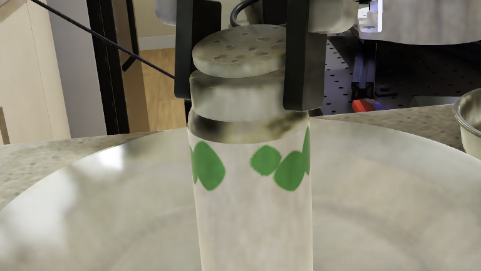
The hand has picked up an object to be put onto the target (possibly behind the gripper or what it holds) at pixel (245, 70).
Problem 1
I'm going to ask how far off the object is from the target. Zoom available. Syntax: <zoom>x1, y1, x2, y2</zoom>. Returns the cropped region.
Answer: <zoom>110, 0, 350, 240</zoom>
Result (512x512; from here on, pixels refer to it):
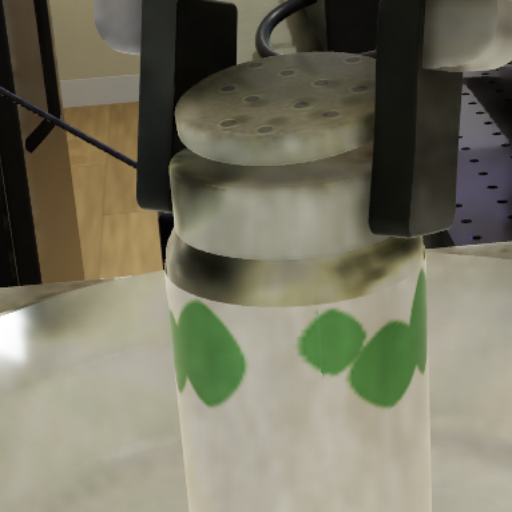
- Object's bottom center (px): (291, 118)
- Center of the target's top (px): (288, 151)
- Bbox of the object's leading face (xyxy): [178, 76, 405, 168]
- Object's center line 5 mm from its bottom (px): (287, 91)
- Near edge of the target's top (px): (290, 188)
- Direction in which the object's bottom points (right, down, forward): [0.13, 0.86, 0.49]
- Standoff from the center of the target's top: 5.1 mm
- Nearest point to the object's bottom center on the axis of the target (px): (286, 122)
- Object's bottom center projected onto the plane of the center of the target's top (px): (293, 147)
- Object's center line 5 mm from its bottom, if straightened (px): (289, 90)
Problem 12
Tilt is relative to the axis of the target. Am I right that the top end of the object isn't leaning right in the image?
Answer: Yes
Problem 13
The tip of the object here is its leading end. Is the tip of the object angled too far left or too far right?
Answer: Too far right
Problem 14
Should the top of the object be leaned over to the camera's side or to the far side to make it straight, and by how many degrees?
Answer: To the far side, 7 degrees.
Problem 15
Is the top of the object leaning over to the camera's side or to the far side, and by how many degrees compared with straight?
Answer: To the camera's side, 7 degrees.
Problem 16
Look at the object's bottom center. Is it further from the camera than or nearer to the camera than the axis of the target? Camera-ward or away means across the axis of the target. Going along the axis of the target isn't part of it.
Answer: Further
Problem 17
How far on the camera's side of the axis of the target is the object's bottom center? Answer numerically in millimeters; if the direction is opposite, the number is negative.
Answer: -1.8
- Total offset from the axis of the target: 2.1 mm
